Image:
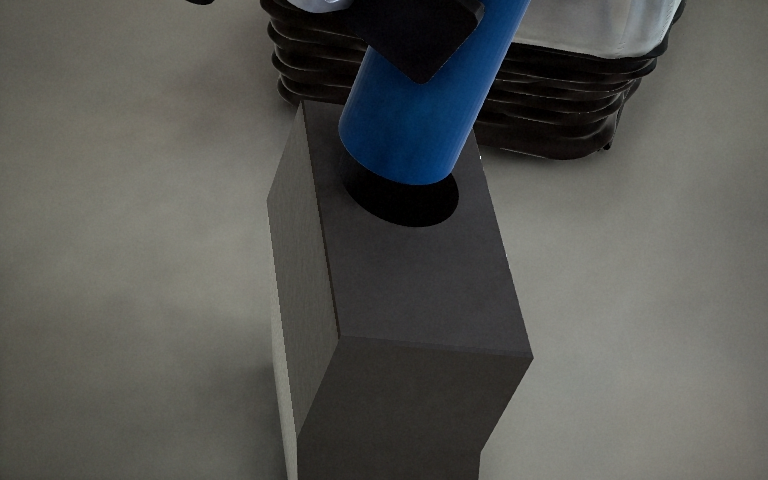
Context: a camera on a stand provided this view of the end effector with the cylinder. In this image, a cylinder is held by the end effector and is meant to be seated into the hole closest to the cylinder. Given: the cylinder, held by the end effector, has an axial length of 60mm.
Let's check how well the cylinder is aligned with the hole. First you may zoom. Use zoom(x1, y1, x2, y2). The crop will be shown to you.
zoom(240, 20, 530, 310)
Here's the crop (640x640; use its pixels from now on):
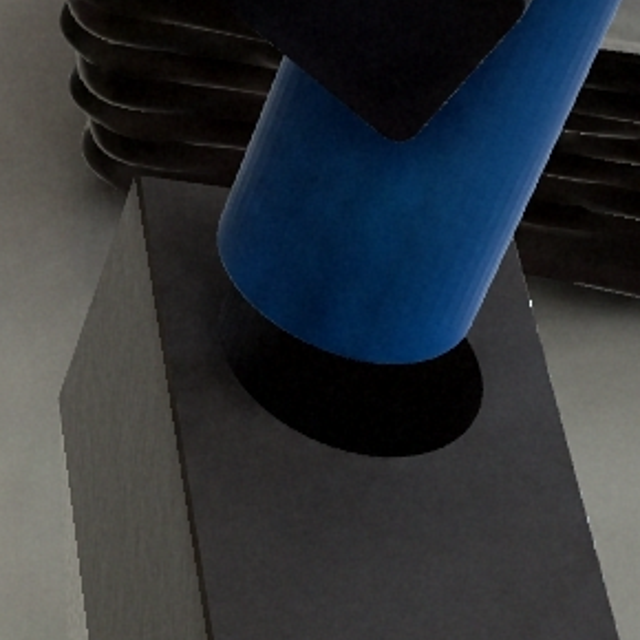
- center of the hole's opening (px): (351, 353)
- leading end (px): (344, 275)
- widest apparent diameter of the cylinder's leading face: 272 px
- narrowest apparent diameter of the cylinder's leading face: 156 px
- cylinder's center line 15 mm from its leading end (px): (391, 164)
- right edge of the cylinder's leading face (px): (471, 330)
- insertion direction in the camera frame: [-0.29, 0.68, 0.67]
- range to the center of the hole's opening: 36.8 cm
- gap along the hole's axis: 9.0 mm
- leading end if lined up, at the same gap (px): (377, 292)
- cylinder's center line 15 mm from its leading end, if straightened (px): (387, 169)
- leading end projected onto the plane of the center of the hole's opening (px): (318, 336)
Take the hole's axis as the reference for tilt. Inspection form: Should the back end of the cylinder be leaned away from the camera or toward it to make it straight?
The back end should be leaned 4° toward the camera.
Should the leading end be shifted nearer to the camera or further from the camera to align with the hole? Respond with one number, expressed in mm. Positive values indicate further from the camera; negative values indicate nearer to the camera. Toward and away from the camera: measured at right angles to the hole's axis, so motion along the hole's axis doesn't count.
-0.5
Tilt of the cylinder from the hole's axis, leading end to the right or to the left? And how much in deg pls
left, 1 degree
